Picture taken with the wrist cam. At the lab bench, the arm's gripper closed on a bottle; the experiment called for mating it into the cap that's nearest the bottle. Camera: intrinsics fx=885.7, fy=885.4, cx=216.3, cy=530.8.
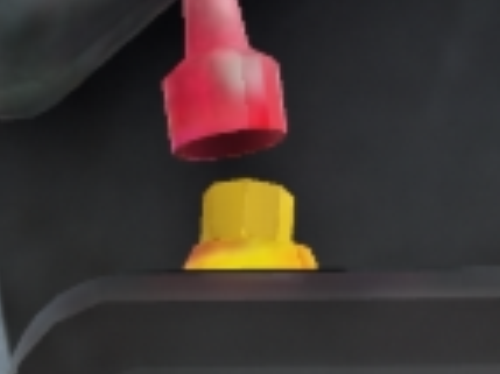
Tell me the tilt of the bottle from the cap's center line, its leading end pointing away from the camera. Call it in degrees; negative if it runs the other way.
11
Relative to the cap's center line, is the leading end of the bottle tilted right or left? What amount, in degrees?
Right, 10 degrees
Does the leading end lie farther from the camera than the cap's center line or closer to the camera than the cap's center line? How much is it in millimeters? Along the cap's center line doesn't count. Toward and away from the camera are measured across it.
Can't tell exactly from this view: probably between 7.0 mm closer and 4.0 mm farther. A closer look or another angle would help.
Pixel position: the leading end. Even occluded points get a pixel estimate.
[248, 196]
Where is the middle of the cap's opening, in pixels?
[229, 143]
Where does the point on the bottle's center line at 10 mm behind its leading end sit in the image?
[245, 255]
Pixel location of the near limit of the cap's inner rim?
[227, 131]
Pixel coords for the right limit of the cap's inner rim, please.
[278, 136]
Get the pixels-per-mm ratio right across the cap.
5.8
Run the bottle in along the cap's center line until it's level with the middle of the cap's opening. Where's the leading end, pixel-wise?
[241, 137]
